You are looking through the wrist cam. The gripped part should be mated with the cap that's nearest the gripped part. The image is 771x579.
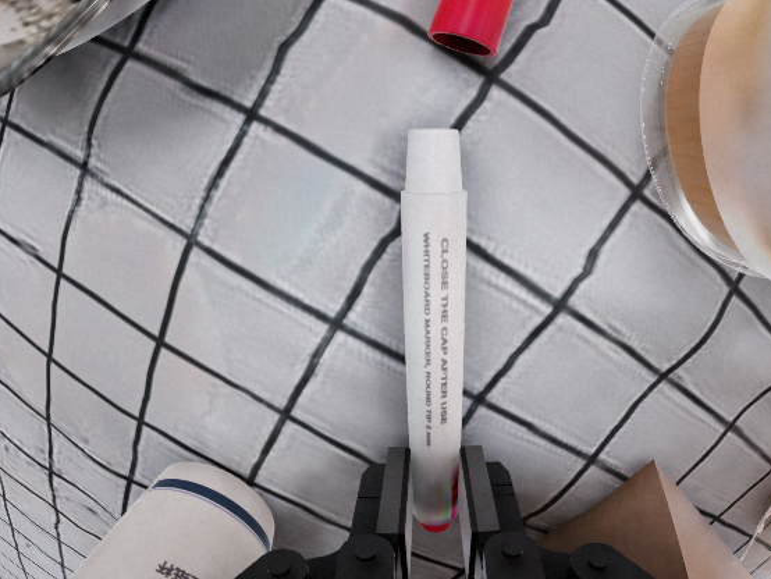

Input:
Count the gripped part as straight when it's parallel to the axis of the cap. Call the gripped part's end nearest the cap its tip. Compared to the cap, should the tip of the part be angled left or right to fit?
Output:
Right.
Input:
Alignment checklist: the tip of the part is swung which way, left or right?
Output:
left
